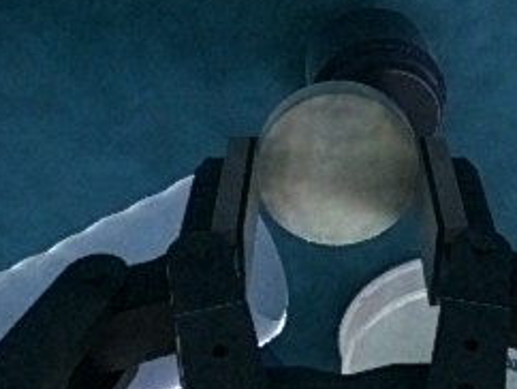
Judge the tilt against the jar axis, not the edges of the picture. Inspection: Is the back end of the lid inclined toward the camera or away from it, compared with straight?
The back end is inclined 12° toward the camera.

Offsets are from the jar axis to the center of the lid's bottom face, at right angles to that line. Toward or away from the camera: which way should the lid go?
Away from the camera

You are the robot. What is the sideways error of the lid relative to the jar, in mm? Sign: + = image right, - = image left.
-14 mm

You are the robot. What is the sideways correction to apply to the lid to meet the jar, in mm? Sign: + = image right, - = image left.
+14 mm

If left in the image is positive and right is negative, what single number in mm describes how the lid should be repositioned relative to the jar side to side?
-14 mm
